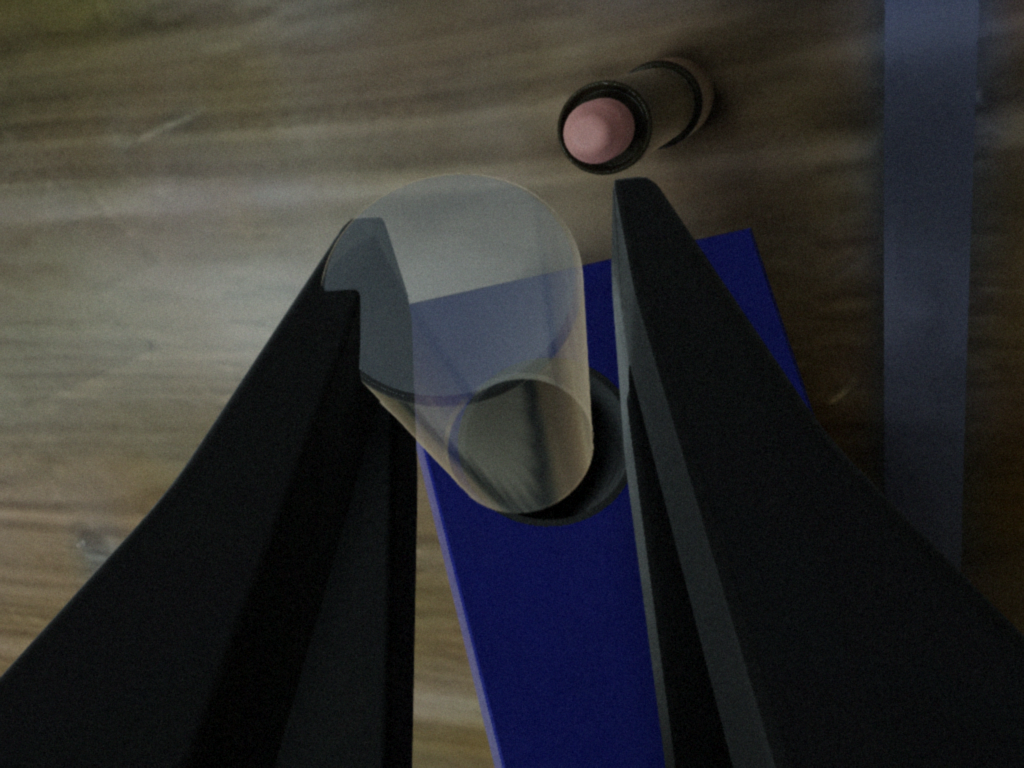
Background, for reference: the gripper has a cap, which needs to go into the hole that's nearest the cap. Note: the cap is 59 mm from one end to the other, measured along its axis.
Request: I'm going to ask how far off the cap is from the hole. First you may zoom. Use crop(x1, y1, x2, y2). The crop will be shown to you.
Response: crop(330, 138, 960, 768)
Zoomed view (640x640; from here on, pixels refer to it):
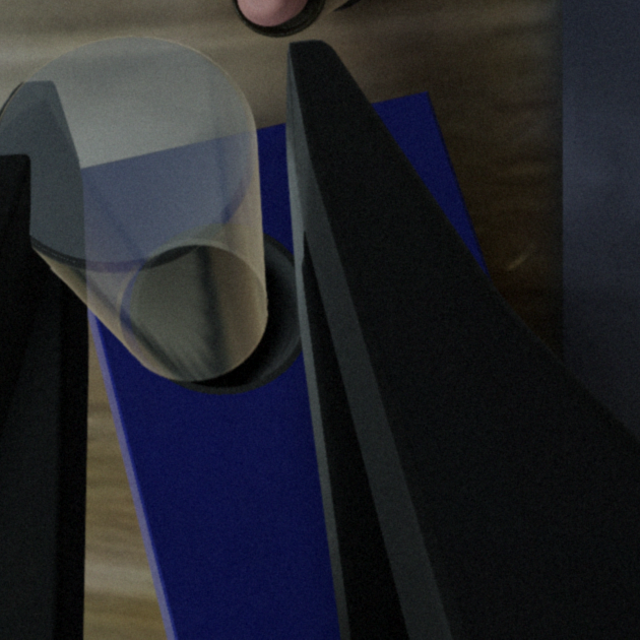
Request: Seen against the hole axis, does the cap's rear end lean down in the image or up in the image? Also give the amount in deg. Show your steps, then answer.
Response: Leading end at (193, 311)
50 mm back along its center line: (146, 185)
If it were straight, that would be at (257, 220)
The difference has a component of 34.9 px up in the image
At about 11.71 px/mm, that's 34.9 / 11.71 = 3.0 mm
Its rear end leans asin(3.0 / 50) = 3° that way, so its leading end points down in the image
Final answer: Up, 3 deg
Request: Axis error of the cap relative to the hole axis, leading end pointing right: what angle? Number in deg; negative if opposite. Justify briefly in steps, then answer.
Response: Leading end at (193, 311)
50 mm back along its center line: (146, 185)
If it were straight, that would be at (257, 220)
The difference has a component of 109.3 px left
At about 12.07 px/mm, that's 109.3 / 12.07 = 9.1 mm
Its rear end leans asin(9.1 / 50) = 10° that way, so its leading end points right
Final answer: 10
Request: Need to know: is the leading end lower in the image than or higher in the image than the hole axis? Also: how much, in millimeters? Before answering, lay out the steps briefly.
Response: Leading end at (193, 311), hole at (222, 307)
Gap along the axis ≈ 9.3 mm
Pushed straight in, it lands at (186, 321)
Its miss has a component of 13.9 px down in the image
Scale that way ≈ 6.75 px/mm
Offset = 13.9 / 6.75 = 2.1 mm
Final answer: Lower, 2.1 mm
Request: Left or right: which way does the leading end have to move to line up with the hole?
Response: Right
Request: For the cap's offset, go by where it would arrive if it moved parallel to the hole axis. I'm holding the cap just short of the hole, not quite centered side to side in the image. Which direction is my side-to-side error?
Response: Leftward.
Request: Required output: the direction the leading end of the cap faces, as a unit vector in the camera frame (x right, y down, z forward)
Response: [0.09, 0.27, 0.96]
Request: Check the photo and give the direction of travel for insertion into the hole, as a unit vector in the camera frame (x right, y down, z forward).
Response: [-0.10, 0.22, 0.97]
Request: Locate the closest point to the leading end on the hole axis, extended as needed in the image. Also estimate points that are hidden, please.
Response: (231, 297)
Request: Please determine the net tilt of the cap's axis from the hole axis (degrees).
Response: 11 deg
